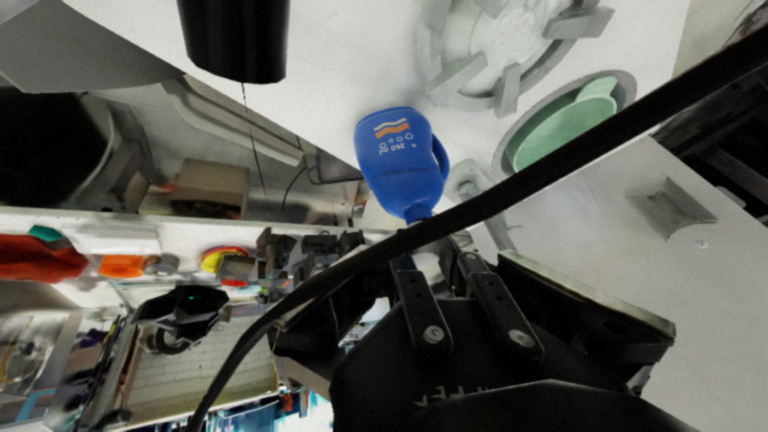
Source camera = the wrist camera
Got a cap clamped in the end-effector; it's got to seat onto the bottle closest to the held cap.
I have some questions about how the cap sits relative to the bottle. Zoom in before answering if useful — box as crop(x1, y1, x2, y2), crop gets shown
crop(380, 180, 480, 280)
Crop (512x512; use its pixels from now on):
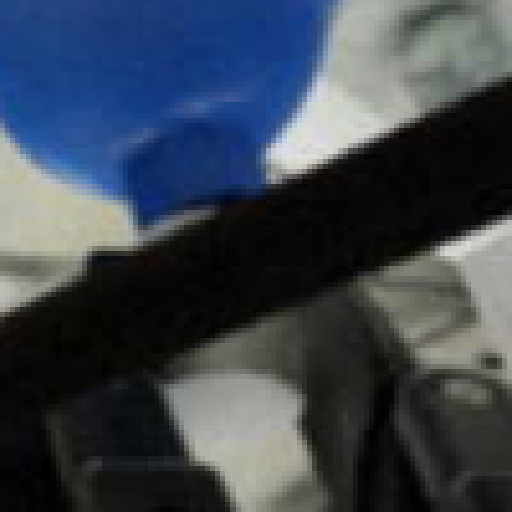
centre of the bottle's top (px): (209, 229)
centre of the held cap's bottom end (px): (215, 264)
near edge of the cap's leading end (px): (198, 207)
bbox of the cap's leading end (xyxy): [124, 205, 307, 317]
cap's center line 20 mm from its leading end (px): (227, 389)
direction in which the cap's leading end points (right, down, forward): [0.03, -0.75, 0.66]
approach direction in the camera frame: [-0.22, -0.81, 0.54]
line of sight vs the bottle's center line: 62 degrees
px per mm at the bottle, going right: 7.3
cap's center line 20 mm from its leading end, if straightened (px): (262, 395)
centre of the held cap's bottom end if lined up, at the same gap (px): (219, 255)
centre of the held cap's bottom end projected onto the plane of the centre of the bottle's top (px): (205, 238)

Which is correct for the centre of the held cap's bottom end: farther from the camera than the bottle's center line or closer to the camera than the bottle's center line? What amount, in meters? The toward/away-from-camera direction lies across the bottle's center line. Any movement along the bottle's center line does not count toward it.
farther, 0.0021 m

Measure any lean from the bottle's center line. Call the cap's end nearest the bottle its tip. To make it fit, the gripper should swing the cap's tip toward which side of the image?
Left

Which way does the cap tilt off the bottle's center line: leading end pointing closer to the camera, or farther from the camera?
farther

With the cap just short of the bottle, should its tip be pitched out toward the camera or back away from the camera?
Out toward the camera
